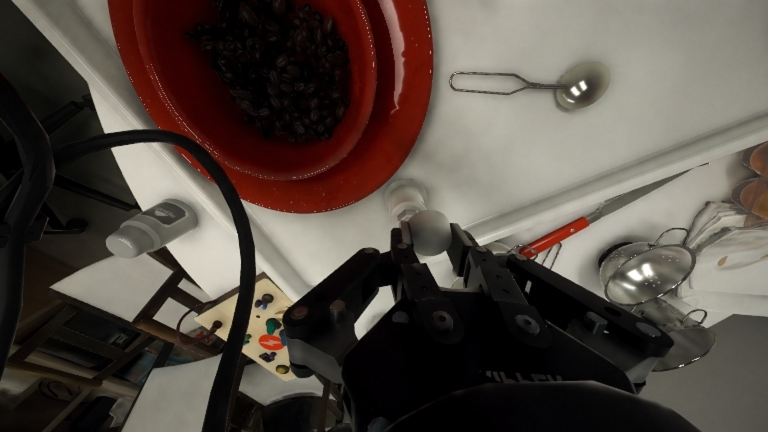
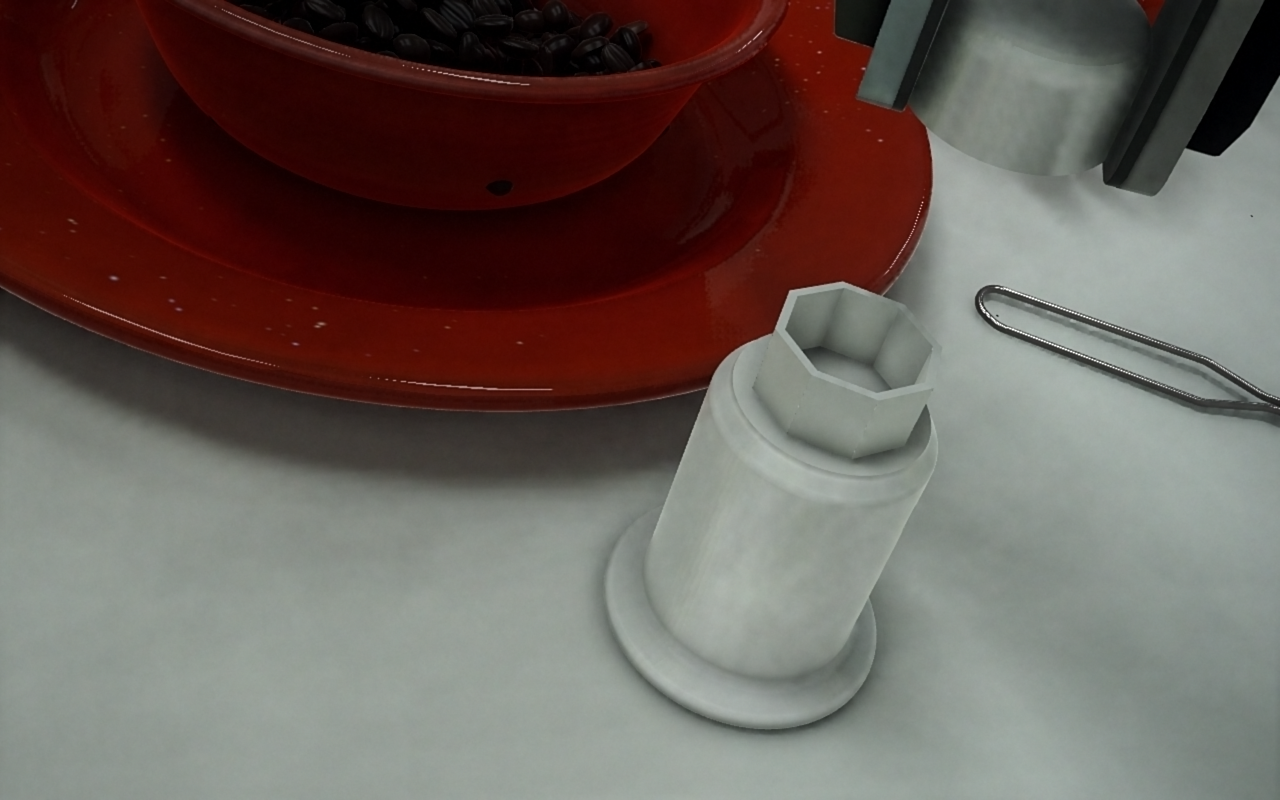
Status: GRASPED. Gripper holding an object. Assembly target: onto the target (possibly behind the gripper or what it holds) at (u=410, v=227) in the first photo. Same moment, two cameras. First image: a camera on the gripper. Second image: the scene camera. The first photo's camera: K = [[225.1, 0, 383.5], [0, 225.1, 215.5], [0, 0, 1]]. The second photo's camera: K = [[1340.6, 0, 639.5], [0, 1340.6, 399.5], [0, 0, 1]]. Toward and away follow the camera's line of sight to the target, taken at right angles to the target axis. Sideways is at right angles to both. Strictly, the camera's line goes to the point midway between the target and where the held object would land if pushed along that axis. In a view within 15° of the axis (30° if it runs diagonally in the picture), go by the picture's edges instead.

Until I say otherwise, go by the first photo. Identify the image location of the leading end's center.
(427, 228)
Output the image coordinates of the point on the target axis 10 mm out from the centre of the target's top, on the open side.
(411, 232)
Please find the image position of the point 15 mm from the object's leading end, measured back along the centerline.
(430, 241)
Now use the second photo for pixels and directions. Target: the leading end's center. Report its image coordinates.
(1009, 100)
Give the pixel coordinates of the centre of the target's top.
(859, 338)
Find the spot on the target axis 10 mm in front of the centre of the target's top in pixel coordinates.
(882, 286)
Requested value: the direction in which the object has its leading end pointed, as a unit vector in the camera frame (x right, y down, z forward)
[-0.16, 0.64, 0.75]
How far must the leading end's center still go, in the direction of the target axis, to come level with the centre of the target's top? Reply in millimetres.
34 mm
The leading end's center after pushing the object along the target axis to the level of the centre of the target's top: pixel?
(923, 284)
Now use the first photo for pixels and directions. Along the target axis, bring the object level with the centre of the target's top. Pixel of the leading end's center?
(421, 208)
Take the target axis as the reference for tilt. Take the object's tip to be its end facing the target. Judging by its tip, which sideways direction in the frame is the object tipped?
Right
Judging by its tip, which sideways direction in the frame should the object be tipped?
Left
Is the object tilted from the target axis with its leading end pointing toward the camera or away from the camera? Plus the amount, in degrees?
Toward, 6.2 degrees
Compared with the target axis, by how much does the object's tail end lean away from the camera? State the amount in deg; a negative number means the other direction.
+6.2
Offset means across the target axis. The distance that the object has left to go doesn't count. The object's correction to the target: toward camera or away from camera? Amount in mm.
Away from camera, 16 mm.
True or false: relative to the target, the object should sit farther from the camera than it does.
True
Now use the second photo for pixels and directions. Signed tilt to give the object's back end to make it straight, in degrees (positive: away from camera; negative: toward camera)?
+7.1°
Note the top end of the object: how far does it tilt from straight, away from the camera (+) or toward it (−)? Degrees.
-7.1°
